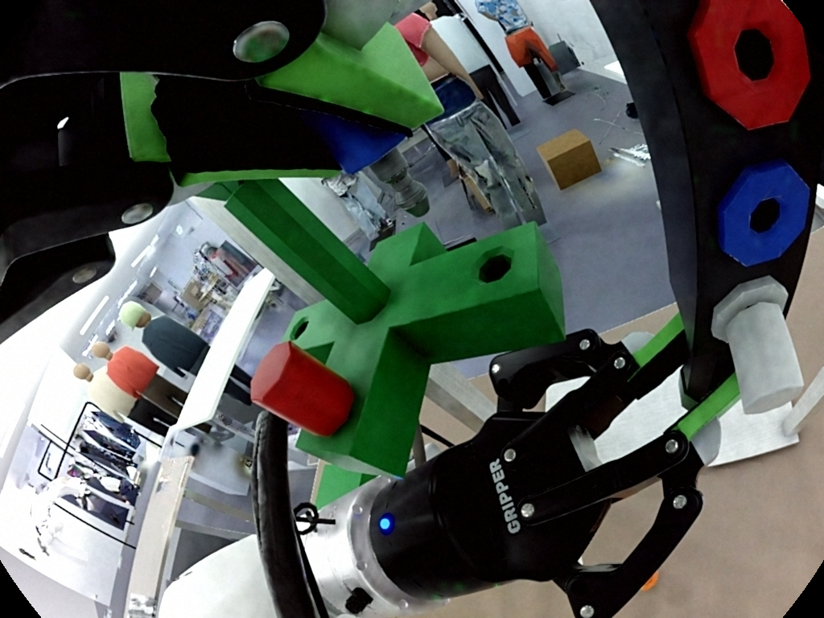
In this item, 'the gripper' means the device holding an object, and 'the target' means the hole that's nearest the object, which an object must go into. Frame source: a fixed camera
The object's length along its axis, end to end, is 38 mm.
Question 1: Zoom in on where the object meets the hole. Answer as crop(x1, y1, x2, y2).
crop(300, 60, 570, 330)
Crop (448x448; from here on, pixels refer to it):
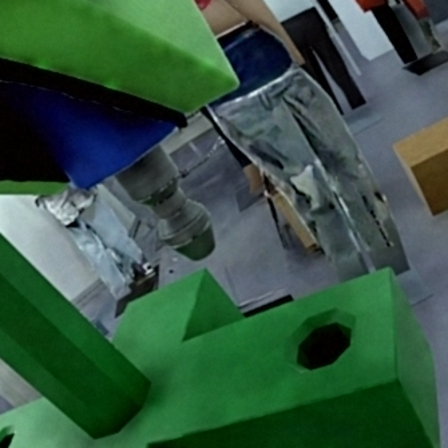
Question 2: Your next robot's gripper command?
Tilt the object's upper end 3 degrees left, pivoting on its leading end. Shift the object 6 mm right and 2 mm closer to the camera. Then slide it straight in.
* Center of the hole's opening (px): (319, 339)
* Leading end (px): (204, 253)
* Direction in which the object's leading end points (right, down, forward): [0.54, 0.62, 0.56]
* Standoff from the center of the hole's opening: 21 mm
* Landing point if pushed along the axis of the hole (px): (282, 354)
